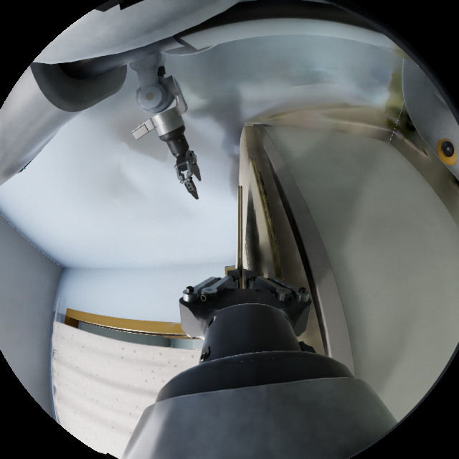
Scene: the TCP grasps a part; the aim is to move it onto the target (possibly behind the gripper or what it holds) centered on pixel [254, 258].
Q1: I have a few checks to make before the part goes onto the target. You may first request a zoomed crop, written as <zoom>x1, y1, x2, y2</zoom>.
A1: <zoom>110, 80, 390, 360</zoom>
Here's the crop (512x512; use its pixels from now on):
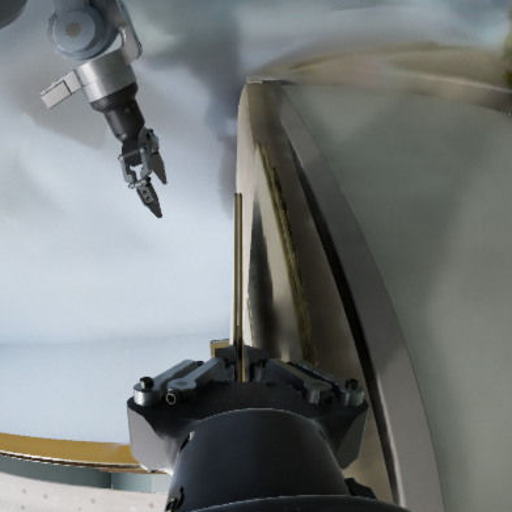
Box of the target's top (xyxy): [247, 140, 314, 436]

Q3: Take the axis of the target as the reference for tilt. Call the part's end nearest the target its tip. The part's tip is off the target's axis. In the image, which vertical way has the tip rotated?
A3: Down
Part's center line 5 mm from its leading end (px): [233, 327]
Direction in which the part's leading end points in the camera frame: [1.00, 0.02, -0.03]

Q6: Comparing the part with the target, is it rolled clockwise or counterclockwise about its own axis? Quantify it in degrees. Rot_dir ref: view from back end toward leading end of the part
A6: 3 degrees clockwise
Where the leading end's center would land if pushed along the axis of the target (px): [262, 325]
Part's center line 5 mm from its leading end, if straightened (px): [233, 328]
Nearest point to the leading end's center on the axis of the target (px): [239, 329]
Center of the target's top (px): [264, 326]
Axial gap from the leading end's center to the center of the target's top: 25.0 mm
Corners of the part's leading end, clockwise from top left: [243, 192], [242, 413], [233, 416], [235, 288]

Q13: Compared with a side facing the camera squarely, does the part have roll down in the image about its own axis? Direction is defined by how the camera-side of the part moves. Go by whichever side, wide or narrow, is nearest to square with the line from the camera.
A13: No

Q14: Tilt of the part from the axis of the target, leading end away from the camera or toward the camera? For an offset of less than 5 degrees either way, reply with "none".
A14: none
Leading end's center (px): [238, 327]
